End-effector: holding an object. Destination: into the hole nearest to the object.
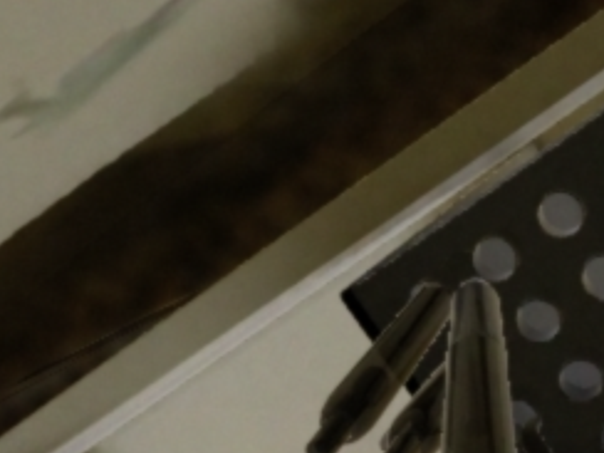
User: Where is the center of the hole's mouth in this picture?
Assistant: (494, 260)

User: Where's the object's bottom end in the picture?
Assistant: (475, 284)

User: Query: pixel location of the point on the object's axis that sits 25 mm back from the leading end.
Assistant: (475, 315)

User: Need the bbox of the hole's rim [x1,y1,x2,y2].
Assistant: [472, 238, 515, 281]

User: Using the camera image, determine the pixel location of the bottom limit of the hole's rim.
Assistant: (493, 281)

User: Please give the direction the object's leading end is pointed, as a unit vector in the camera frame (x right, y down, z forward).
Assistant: [0.01, -0.14, 0.99]

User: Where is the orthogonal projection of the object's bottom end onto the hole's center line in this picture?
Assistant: (481, 274)

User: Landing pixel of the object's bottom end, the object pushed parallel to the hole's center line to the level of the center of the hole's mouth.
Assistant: (488, 269)

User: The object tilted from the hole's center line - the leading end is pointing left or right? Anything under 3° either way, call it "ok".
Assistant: Left

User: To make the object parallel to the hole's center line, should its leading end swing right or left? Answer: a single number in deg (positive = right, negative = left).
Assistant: 12

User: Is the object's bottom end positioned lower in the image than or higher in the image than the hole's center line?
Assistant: Lower

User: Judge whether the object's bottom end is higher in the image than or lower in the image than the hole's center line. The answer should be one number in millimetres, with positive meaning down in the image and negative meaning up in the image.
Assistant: 2.5

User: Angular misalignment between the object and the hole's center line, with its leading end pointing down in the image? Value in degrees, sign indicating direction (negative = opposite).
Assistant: -1

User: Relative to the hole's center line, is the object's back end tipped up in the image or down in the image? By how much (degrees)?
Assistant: 1° down

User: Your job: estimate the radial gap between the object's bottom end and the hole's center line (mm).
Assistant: 2.9
